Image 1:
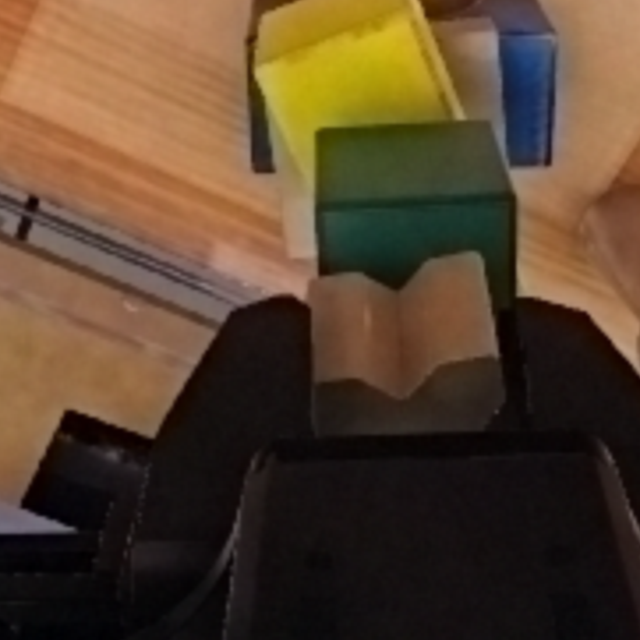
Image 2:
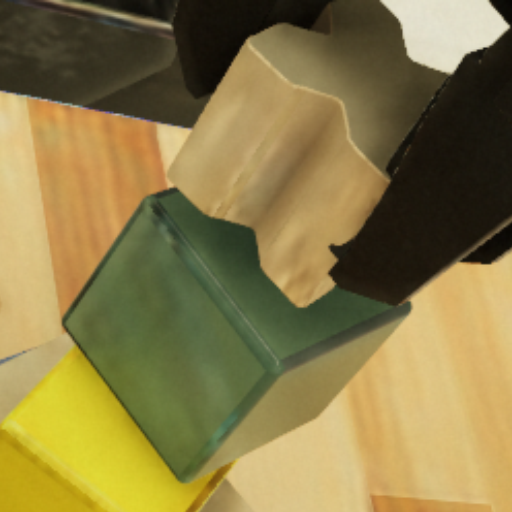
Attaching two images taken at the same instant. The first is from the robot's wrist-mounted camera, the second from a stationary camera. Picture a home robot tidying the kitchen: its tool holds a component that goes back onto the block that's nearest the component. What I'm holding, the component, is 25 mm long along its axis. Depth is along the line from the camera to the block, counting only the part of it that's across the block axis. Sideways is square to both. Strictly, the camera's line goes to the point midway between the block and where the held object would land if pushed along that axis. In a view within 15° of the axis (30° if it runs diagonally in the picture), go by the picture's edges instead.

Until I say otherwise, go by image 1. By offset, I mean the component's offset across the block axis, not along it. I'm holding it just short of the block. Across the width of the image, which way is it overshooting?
To the left.

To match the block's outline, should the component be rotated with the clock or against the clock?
with

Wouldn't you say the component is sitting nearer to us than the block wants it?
No

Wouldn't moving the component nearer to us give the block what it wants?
Yes

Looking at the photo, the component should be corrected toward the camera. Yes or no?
Yes

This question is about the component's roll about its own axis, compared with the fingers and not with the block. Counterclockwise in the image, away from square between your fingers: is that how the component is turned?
Yes

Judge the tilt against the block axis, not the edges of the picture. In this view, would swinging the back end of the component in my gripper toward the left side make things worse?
Yes
